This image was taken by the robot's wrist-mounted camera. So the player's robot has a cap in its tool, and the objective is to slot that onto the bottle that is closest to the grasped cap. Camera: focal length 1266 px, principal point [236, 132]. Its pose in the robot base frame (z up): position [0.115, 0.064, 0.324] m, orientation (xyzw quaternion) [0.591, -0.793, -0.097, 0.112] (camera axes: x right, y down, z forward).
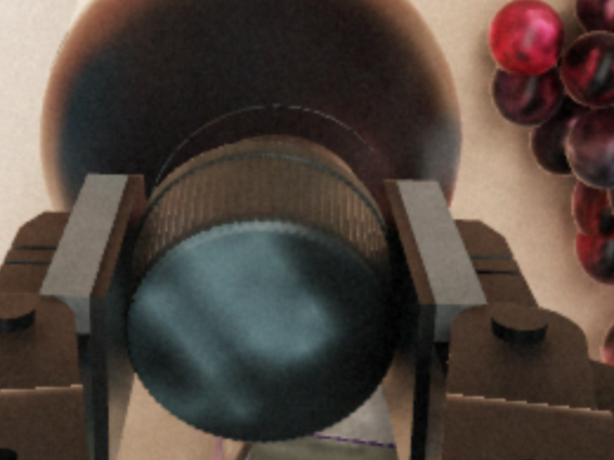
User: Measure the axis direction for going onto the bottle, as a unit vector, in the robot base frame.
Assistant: [0.00, 0.00, -1.00]
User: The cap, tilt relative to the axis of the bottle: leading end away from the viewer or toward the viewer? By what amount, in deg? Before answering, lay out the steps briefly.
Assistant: If it were straight, the cap would be seen about 23° from end-on
It's seen about 31° from end-on
Its tail end leans 31 - 23 = 8° away from the viewer, so its leading end points toward the viewer
Final answer: Toward, 8°
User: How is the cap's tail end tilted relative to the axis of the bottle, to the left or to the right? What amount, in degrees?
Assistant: Left, 7°
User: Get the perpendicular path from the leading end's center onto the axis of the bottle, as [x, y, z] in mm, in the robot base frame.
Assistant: [-0.7, -2.1, 0.0]
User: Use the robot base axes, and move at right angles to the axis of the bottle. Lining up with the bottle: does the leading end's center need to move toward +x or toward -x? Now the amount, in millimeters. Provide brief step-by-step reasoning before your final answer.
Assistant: Move to the right ≈ 2.2 mm, along [-0.06, -1.00, 0.00]
Move away from the viewer ≈ 0.5 mm, along [-1.00, 0.06, 0.00]
x: 2.2 × -0.06 + 0.5 × -1.0 = -0.6 mm
Final answer: -x, 0.6 mm
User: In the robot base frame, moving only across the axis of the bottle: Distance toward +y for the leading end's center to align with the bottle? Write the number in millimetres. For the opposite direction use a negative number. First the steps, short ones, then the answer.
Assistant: Move to the right ≈ 2.2 mm, along [-0.06, -1.00, 0.00]
Move away from the viewer ≈ 0.5 mm, along [-1.00, 0.06, 0.00]
y: 2.2 × -1.0 + 0.5 × 0.06 = -2.2 mm
Final answer: -2.2
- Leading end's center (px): [261, 255]
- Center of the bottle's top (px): [273, 227]
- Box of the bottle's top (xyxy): [147, 107, 397, 341]
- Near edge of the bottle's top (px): [245, 109]
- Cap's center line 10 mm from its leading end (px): [260, 301]
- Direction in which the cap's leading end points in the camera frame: [0.02, -0.43, 0.90]
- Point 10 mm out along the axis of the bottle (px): [280, 257]
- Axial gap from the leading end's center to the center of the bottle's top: 9.1 mm
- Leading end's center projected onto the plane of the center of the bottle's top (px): [255, 227]
